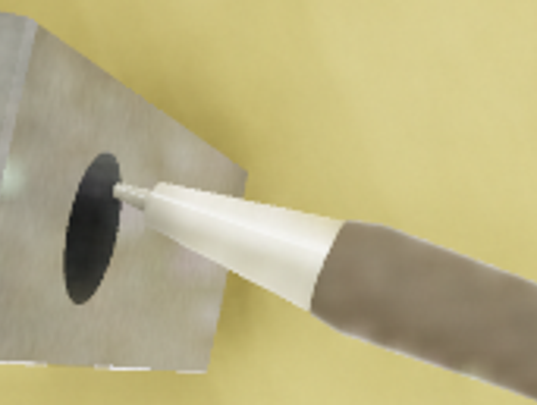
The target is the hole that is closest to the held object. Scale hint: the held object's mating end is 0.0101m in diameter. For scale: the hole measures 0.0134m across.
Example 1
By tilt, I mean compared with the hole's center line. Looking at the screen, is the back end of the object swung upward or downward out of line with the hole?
downward

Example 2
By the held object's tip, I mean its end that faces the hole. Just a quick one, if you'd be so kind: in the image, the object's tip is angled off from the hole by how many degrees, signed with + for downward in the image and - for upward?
-10°

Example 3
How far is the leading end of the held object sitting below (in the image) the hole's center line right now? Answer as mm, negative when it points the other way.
-4

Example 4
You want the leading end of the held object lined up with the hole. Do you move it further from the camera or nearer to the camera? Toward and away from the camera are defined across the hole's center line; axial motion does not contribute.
further

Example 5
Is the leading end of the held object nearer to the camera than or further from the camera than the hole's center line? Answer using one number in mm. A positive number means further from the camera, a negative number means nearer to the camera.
-4

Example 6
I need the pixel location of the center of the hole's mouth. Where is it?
[94, 228]

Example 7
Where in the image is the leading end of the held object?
[116, 190]

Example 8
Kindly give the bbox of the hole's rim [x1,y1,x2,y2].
[63, 150, 121, 305]

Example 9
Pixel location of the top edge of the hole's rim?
[109, 151]

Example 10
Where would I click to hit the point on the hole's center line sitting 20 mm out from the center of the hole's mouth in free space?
[328, 268]

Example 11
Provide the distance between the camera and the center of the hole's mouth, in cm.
14.1 cm

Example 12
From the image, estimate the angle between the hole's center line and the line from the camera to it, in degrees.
73°

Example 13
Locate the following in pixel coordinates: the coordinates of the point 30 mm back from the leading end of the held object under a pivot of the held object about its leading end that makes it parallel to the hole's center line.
[472, 252]

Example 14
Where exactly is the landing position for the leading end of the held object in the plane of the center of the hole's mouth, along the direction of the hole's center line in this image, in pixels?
[87, 185]

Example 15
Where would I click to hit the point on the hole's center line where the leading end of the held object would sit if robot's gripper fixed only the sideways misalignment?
[121, 232]
